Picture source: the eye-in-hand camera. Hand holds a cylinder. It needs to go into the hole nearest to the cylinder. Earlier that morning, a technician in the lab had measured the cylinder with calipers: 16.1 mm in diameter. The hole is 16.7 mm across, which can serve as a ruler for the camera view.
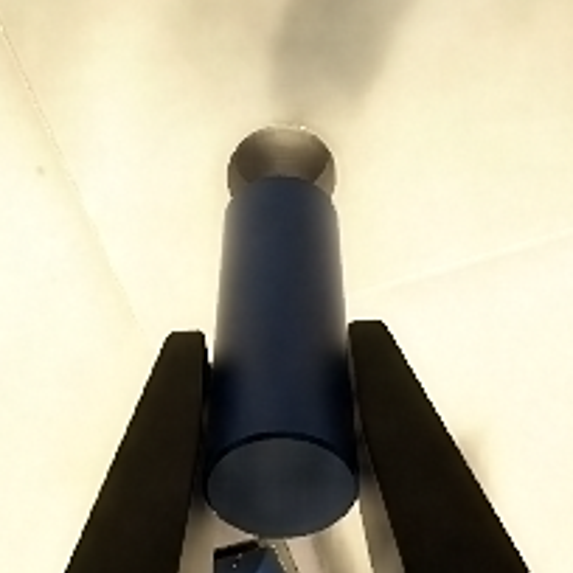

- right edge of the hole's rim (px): (336, 175)
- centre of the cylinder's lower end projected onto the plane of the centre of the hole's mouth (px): (279, 176)
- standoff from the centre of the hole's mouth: 18 mm
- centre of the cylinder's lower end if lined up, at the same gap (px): (283, 224)
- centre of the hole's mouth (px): (281, 177)
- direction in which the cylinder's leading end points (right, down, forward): [0.01, -0.62, 0.78]
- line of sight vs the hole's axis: 21.6 degrees
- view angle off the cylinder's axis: 33.6 degrees
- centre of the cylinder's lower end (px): (281, 223)

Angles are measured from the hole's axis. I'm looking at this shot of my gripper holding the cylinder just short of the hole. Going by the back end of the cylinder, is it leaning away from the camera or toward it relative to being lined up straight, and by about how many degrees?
Away from the camera, 9.5°

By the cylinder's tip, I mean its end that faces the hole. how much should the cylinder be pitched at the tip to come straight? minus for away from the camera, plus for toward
-9.5°
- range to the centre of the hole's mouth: 16.0 cm
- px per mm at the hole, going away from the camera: 6.1
